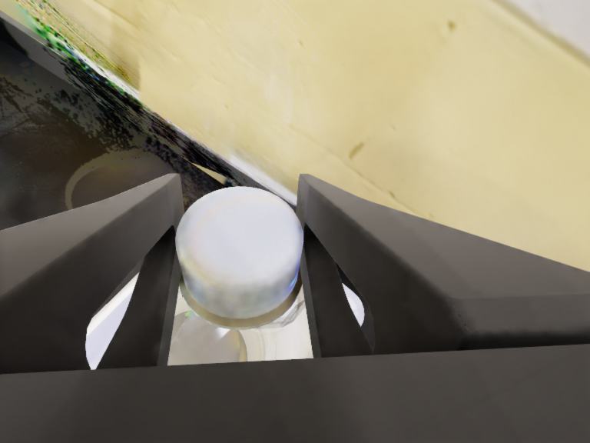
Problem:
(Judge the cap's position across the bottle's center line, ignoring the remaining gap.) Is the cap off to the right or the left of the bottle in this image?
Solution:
The left

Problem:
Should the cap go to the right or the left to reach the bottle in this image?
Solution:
The right

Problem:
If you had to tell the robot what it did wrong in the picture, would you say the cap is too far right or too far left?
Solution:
I'd say it's too far left.

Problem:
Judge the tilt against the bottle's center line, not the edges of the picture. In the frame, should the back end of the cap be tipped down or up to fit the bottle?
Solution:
down

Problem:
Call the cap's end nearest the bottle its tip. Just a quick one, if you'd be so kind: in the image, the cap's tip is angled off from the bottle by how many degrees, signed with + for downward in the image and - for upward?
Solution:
+15°

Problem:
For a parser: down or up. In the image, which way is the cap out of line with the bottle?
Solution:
down

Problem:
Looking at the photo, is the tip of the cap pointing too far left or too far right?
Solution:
It's pointing too far right.
